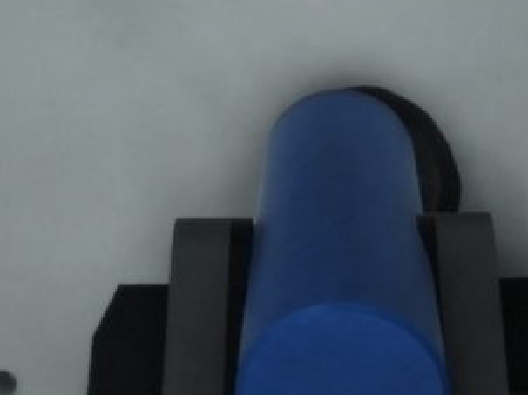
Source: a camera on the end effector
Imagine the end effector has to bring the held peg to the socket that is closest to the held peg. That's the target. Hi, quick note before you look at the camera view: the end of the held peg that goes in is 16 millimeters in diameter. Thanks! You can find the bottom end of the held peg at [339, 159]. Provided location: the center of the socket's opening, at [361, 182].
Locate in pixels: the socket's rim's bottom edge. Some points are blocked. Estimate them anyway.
[361, 259]

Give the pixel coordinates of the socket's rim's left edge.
[284, 178]

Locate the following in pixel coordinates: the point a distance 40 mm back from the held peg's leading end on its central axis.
[338, 336]

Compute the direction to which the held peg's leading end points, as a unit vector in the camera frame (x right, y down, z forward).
[0.00, -0.38, 0.93]

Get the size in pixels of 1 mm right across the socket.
8.9

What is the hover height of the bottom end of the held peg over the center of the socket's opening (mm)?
4.2 mm

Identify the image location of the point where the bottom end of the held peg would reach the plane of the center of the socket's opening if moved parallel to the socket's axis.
[347, 150]

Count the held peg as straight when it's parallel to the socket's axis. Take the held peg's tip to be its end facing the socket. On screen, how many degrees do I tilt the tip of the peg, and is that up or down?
8°, down

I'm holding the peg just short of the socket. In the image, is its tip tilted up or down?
Up

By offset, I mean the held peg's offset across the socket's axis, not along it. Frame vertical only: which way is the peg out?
Toward the top

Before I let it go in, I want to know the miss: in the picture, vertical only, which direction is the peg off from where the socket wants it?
Up

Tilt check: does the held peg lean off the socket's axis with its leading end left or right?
left

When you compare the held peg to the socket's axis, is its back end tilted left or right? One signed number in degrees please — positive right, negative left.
13
